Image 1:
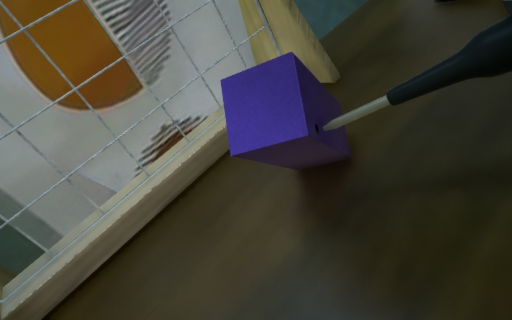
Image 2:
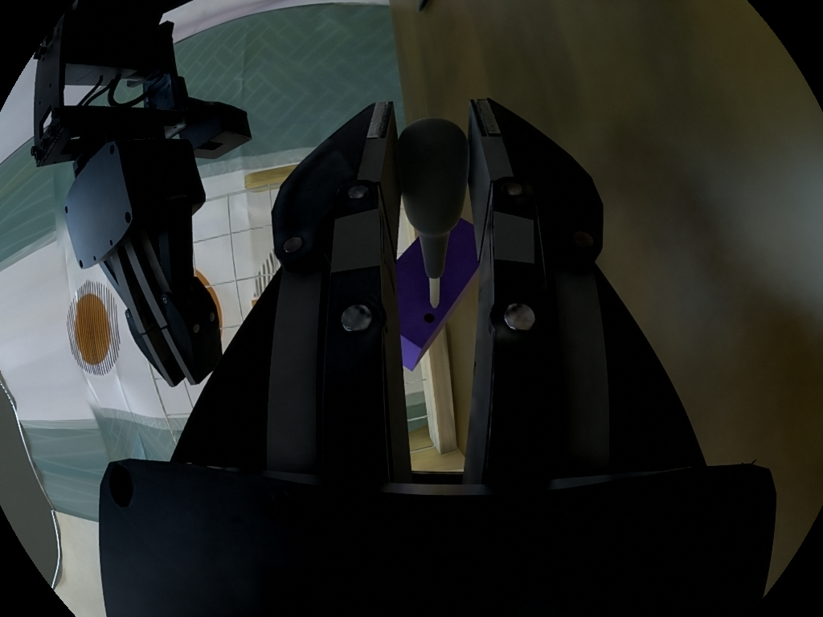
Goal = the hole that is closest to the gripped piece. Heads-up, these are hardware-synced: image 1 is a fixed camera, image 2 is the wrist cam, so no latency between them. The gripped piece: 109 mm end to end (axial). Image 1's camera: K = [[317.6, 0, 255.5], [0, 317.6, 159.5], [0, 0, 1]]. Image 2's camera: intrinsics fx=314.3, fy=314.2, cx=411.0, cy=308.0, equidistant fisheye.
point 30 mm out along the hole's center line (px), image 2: (439, 289)
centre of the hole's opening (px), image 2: (429, 318)
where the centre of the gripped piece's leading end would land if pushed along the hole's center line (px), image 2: (434, 307)
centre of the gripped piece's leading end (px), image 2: (434, 306)
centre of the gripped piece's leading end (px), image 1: (323, 128)
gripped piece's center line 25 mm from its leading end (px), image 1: (369, 108)
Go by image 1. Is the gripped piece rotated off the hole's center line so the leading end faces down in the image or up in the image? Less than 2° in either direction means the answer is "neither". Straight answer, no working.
down
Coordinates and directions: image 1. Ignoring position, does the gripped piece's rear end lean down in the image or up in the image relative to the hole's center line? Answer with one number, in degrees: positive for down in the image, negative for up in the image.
-9
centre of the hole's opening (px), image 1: (317, 129)
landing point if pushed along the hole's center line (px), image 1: (320, 129)
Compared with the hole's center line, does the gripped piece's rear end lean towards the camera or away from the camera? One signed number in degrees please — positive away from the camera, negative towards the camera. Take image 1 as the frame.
-5
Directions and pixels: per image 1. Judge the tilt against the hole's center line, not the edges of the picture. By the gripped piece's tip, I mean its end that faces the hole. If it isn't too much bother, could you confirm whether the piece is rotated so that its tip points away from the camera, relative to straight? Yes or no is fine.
Yes
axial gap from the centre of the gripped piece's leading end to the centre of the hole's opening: 1.7 mm
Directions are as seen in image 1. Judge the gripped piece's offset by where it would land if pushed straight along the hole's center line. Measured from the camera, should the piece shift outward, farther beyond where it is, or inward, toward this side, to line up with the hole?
Inward
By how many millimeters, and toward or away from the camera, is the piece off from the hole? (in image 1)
7.1 mm away from the camera.
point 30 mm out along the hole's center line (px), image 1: (378, 112)
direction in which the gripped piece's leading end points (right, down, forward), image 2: [0.07, 0.44, 0.90]
